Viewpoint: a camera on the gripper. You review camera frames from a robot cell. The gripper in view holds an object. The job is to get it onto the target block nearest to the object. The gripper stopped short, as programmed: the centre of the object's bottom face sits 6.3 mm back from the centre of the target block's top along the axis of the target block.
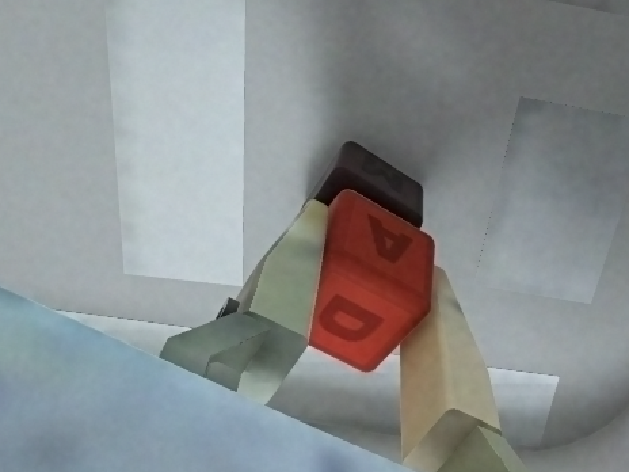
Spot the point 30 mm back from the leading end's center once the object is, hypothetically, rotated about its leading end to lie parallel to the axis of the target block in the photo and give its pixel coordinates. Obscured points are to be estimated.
(354, 292)

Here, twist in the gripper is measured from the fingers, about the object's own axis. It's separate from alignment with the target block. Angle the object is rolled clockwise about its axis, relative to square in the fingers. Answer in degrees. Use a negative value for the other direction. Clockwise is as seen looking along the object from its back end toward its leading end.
1.2

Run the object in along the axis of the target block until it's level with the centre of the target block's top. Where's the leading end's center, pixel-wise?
(365, 236)

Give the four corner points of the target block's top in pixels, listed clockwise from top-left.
(337, 169), (422, 223), (369, 295), (286, 246)

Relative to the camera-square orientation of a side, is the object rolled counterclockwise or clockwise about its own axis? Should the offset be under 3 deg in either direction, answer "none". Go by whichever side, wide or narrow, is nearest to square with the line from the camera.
Clockwise

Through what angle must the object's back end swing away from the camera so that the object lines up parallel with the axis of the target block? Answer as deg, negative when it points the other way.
-11.9

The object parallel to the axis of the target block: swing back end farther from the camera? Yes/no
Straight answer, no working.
No

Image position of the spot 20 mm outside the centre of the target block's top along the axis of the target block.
(346, 263)

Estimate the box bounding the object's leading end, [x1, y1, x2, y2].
[293, 183, 436, 299]

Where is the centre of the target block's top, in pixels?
(353, 235)

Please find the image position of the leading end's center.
(364, 245)
